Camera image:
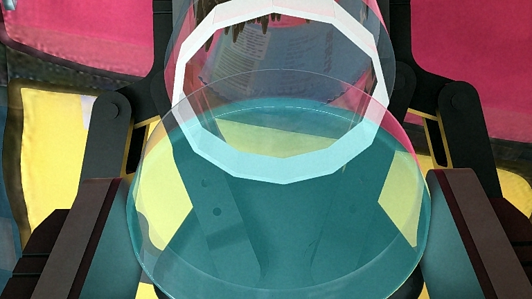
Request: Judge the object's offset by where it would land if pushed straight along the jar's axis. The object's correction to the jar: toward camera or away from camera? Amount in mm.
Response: Toward camera, 4.7 mm.
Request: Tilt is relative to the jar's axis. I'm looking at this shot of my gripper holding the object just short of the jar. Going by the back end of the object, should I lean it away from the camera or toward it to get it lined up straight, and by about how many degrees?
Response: Away from the camera, 7°
